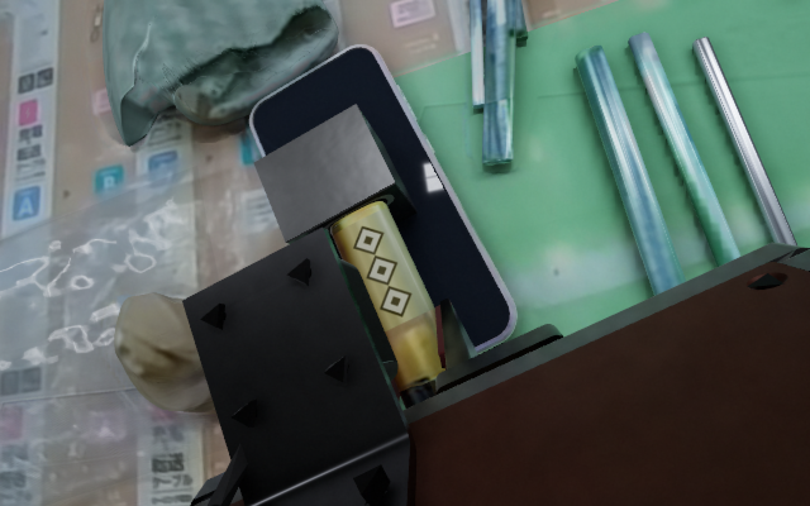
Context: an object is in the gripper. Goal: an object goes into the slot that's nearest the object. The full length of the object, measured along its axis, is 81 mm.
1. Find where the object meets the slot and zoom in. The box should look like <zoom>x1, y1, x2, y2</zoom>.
<zoom>270, 170, 600, 500</zoom>
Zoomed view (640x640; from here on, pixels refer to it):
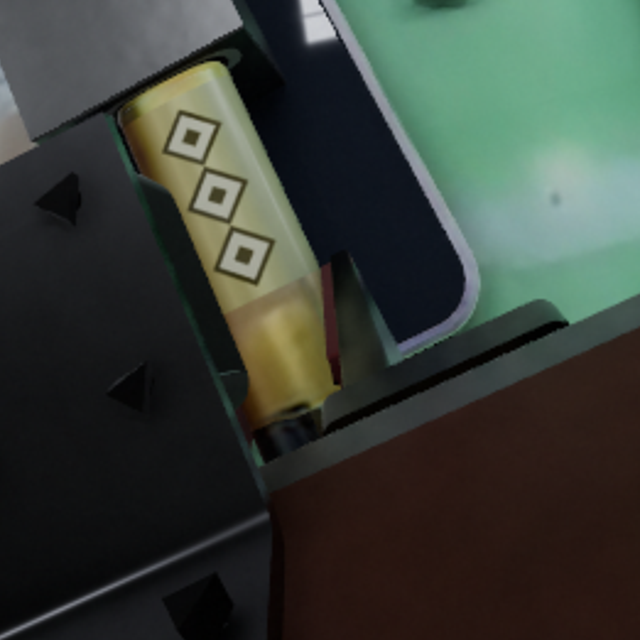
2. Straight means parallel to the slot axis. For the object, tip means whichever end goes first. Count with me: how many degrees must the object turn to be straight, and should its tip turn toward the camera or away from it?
2.2 degrees, away from the camera.
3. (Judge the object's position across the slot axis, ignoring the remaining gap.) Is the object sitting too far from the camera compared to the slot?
No
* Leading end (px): (168, 86)
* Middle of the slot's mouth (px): (170, 89)
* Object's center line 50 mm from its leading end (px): (271, 317)
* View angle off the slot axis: 67.1°
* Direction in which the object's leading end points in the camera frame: [-0.41, -0.88, 0.24]
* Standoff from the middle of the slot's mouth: 1.7 mm
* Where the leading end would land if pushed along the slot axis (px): (165, 79)
